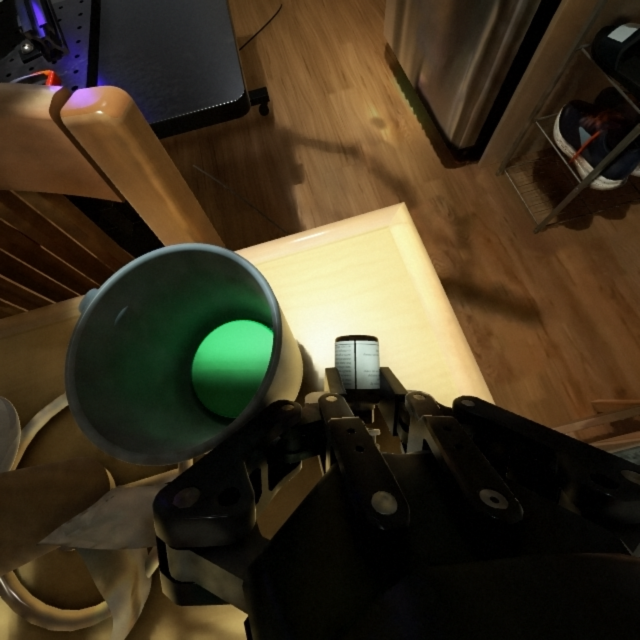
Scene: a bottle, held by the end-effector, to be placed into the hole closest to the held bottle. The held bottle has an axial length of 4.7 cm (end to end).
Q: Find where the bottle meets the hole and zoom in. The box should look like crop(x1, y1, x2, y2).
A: crop(290, 310, 460, 480)
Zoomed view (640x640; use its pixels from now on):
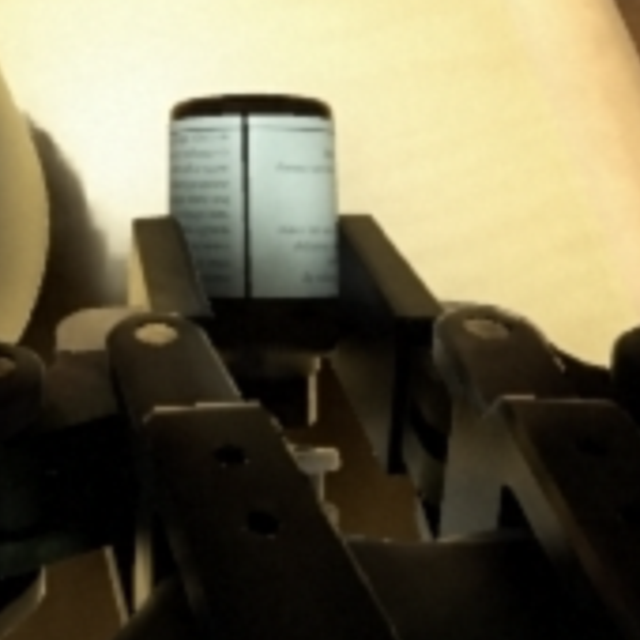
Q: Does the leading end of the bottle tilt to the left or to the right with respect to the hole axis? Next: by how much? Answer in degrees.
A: Left, 1°
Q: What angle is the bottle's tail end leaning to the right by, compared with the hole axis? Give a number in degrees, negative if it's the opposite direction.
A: 1
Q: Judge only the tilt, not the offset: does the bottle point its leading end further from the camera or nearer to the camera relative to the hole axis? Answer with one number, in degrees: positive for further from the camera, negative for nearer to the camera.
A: 8
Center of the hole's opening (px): (256, 449)
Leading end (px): (255, 419)
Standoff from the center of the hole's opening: 4.5 mm
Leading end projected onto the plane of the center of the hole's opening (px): (256, 451)
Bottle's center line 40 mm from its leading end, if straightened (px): (247, 153)
